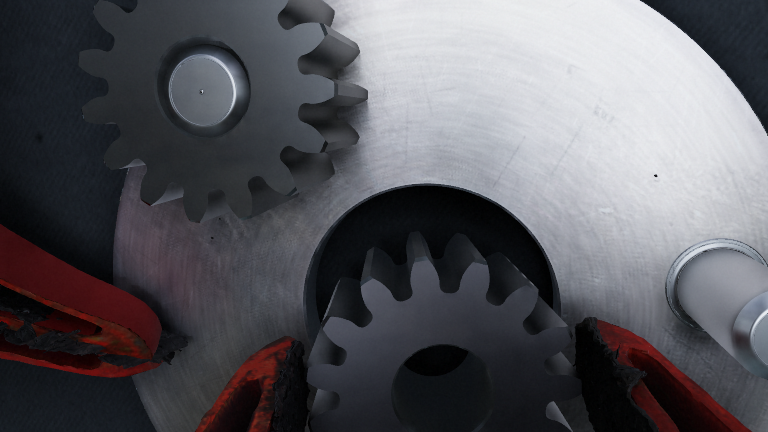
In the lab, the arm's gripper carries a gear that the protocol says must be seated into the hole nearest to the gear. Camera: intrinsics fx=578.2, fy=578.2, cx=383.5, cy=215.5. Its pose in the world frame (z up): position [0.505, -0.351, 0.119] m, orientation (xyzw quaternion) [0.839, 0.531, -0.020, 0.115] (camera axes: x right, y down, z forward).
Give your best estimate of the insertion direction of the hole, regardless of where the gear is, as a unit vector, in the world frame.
[0.00, 0.00, -1.00]
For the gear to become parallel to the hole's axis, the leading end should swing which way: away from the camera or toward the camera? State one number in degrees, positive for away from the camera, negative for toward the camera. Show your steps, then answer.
Leading end at (431, 338)
20 mm back along its center line: (440, 380)
If it were straight, that would be at (422, 385)
The difference has a component of 8.7 px toward the camera
At about 5.79 px/mm, that's 8.7 / 5.79 = 1.5 mm
Its rear end leans asin(1.5 / 20) = 4° that way, so its leading end points away from the camera
So: -4
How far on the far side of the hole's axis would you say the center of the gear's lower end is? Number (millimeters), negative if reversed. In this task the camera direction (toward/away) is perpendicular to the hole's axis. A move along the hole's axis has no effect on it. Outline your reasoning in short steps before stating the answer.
Leading end at (431, 338), hole at (427, 311)
Gap along the axis ≈ 4.0 mm
Pushed straight in, it lands at (433, 330)
Its miss has a component of 17.4 px away from the camera
Scale that way ≈ 4.73 px/mm
Offset = 17.4 / 4.73 = 3.7 mm
So: 3.7
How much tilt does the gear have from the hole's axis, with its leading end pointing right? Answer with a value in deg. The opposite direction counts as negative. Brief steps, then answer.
Leading end at (431, 338)
20 mm back along its center line: (440, 380)
If it were straight, that would be at (422, 385)
The difference has a component of 16.4 px right
At about 6.31 px/mm, that's 16.4 / 6.31 = 2.6 mm
Its rear end leans asin(2.6 / 20) = 7° that way, so its leading end points left
So: -7
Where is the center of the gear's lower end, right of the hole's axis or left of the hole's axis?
Right
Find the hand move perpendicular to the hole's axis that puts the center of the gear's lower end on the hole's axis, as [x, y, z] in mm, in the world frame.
[-4.2, 0.6, 0.0]
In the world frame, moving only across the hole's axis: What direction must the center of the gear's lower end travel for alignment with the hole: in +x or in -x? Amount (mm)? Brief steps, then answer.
Move right ≈ -2.0 mm, along [0.60, 0.80, 0.00]
Move away from the camera ≈ -3.7 mm, along [0.80, -0.60, 0.00]
x: -2.0 × 0.6 + -3.7 × 0.8 = -4.2 mm
So: 4.2 mm -x
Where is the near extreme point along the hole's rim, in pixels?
(454, 187)
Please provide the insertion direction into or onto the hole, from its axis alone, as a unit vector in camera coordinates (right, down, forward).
[0.16, -0.17, 0.97]
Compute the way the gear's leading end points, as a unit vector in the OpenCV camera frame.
[0.01, -0.13, 0.99]
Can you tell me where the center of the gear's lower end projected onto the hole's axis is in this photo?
(425, 318)
